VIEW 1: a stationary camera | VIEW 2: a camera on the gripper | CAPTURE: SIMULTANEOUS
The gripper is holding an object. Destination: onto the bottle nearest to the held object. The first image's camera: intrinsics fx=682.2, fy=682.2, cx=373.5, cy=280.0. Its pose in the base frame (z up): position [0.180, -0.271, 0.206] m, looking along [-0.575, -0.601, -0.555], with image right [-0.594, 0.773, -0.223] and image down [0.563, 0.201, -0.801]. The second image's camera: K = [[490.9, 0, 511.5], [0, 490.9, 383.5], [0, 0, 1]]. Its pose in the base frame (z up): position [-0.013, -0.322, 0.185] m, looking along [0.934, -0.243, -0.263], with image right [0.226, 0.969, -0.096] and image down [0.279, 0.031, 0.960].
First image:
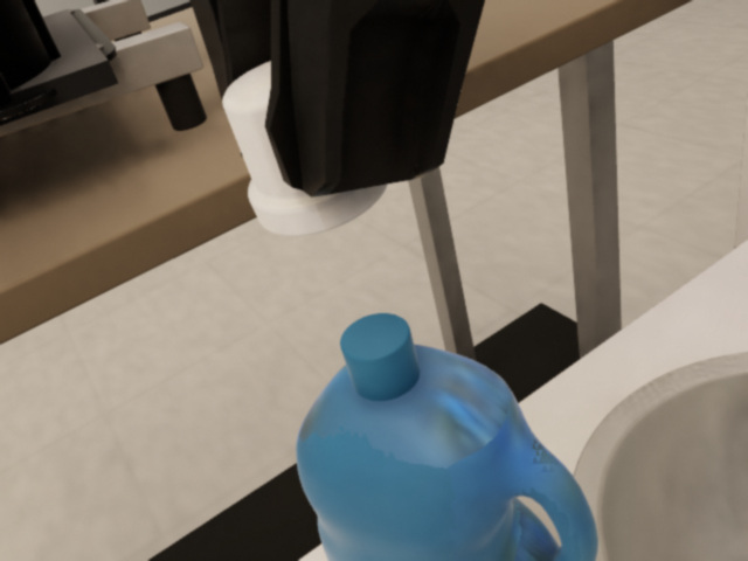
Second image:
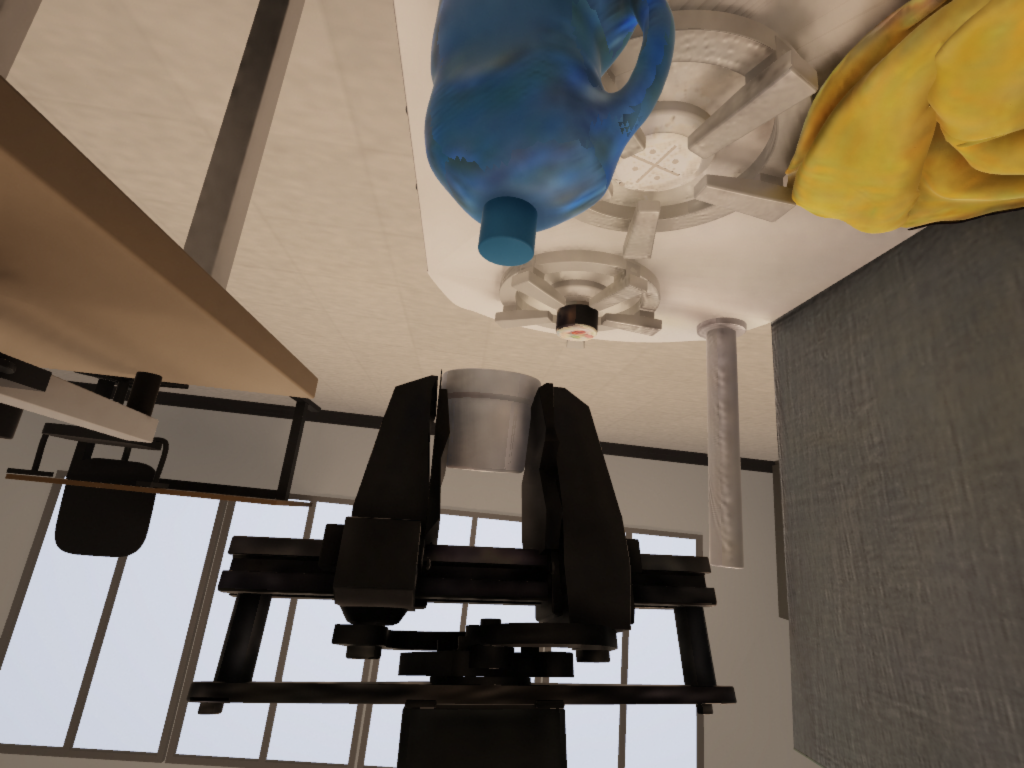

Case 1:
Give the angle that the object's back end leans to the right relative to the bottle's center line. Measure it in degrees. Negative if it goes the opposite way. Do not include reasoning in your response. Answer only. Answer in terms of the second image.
+1

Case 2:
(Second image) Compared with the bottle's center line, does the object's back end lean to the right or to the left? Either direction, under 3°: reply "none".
none
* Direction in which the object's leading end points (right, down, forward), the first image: [0.28, 0.75, 0.60]
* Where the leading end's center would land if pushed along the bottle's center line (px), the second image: (505, 256)
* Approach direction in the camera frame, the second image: [0.10, -0.96, 0.26]
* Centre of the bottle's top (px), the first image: (374, 334)
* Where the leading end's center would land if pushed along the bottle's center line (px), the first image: (367, 339)
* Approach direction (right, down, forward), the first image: [0.22, 0.80, 0.55]

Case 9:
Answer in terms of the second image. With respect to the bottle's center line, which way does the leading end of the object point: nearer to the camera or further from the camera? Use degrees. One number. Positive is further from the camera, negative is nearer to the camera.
-5
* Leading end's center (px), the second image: (492, 378)
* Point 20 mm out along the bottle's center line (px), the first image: (351, 258)
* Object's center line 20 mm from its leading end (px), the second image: (485, 456)
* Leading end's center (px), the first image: (323, 195)
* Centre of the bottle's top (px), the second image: (505, 252)
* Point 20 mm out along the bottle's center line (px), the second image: (498, 320)
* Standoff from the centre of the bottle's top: 3.54 cm

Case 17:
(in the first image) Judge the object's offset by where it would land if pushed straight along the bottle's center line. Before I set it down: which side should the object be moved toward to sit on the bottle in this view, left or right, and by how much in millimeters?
Right, 1.7 millimeters

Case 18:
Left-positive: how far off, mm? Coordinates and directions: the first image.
1.7 mm
